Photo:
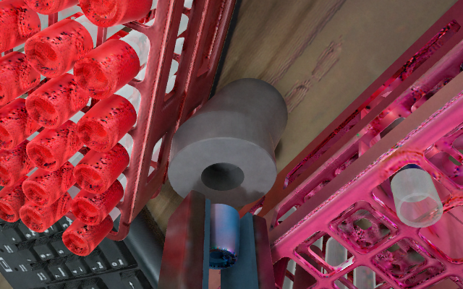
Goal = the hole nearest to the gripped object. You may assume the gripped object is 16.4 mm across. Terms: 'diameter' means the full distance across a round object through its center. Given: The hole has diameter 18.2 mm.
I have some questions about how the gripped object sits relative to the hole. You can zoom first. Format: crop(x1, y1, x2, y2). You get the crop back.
crop(160, 139, 310, 289)
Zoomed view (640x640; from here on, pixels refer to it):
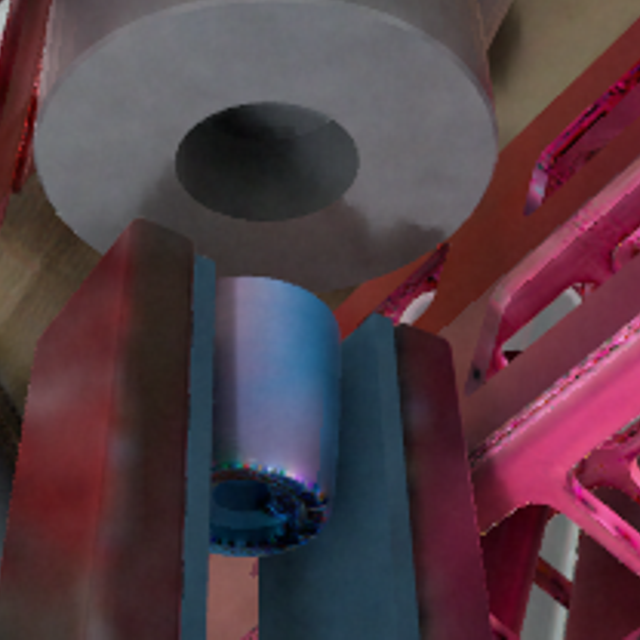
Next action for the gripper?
Swing the gripped object's tail end 3 degrees away from the camera, pivoting on its leading end. Move the gripped object 2 mm right. Then slide it straight in.
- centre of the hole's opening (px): (267, 164)
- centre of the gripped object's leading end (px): (249, 331)
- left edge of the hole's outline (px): (174, 165)
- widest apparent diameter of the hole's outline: 184 px
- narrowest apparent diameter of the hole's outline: 118 px
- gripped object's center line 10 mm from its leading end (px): (245, 426)
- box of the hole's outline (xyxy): [175, 102, 358, 221]
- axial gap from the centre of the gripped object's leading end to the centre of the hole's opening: 20 mm
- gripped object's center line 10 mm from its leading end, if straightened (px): (249, 429)
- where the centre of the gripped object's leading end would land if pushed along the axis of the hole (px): (248, 165)
